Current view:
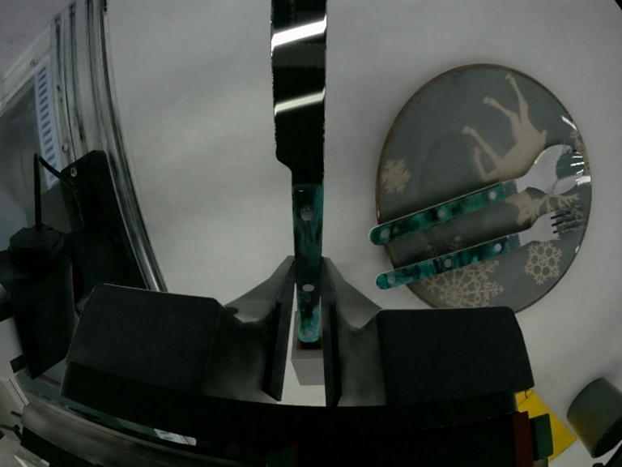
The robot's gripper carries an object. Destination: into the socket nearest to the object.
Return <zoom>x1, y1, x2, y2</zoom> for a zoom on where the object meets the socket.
<zoom>270, 280, 370, 380</zoom>
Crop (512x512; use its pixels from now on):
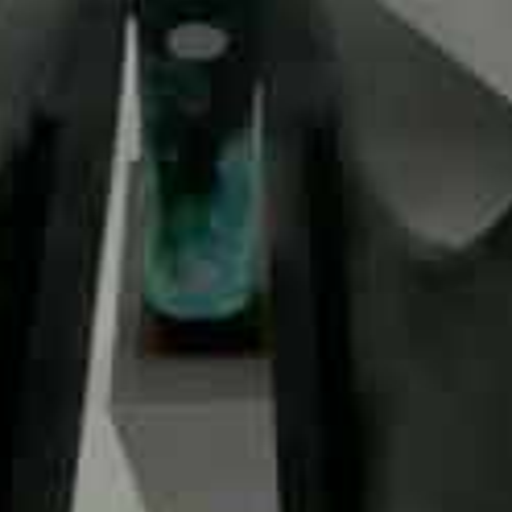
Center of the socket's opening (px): [206, 325]
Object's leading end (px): [199, 296]
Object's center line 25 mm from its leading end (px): [198, 194]
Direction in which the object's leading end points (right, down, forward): [0.00, 0.75, 0.66]
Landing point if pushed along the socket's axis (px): [204, 317]
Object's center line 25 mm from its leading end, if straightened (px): [174, 184]

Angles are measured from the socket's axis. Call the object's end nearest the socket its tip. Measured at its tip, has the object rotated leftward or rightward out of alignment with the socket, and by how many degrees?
Leftward, 6°

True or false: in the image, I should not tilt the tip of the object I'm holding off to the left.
True

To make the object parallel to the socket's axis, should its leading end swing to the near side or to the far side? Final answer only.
Near side

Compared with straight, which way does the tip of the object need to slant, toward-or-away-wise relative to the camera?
Toward the camera

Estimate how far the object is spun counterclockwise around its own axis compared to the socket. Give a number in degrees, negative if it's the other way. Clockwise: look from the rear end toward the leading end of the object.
1

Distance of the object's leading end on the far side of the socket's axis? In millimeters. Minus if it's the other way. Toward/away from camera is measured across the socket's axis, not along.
1
